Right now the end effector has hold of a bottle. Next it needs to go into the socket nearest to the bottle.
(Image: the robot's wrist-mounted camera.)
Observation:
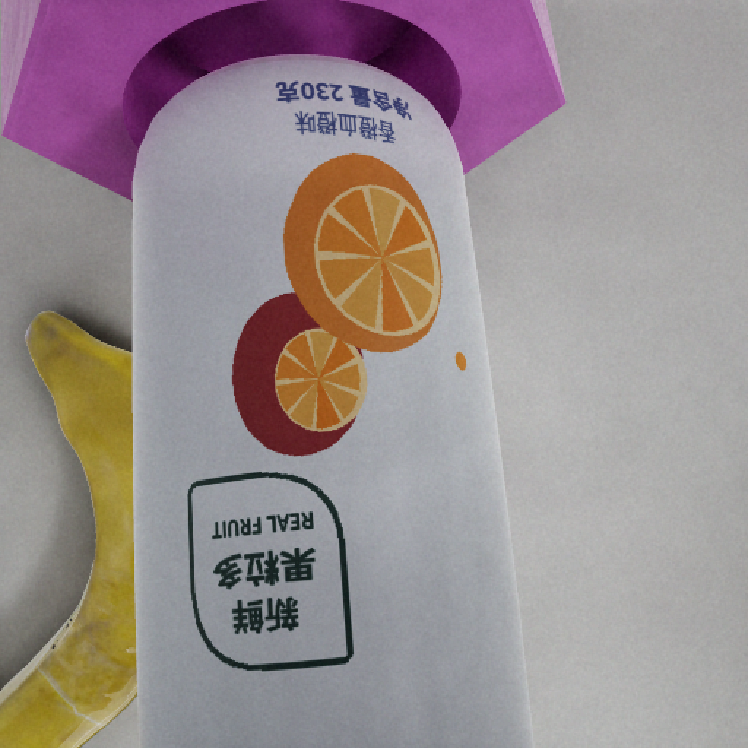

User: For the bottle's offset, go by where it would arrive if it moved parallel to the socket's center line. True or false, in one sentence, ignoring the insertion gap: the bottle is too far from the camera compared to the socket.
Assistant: True, it is too far from the camera.

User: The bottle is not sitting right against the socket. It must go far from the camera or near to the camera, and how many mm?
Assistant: Near to the camera, by 2.8 mm.

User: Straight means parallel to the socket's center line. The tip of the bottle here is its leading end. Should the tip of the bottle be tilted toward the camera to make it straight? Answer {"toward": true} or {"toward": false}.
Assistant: {"toward": true}

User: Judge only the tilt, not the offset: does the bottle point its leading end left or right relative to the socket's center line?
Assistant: Right

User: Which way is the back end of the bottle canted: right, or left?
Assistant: It's canted left.

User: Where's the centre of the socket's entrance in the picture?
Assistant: (297, 121)

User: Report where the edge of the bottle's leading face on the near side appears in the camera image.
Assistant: (288, 44)

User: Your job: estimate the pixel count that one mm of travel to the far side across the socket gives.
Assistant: 3.7

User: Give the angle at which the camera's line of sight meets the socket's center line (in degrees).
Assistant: 57 deg

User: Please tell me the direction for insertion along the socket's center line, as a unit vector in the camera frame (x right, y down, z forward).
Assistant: [-0.12, -0.97, 0.22]

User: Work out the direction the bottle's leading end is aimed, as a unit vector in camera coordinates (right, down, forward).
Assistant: [-0.09, -0.96, 0.26]

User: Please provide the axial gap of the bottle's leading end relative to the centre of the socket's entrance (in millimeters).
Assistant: 1.6 mm

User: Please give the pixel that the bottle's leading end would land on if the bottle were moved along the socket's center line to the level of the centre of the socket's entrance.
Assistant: (297, 131)
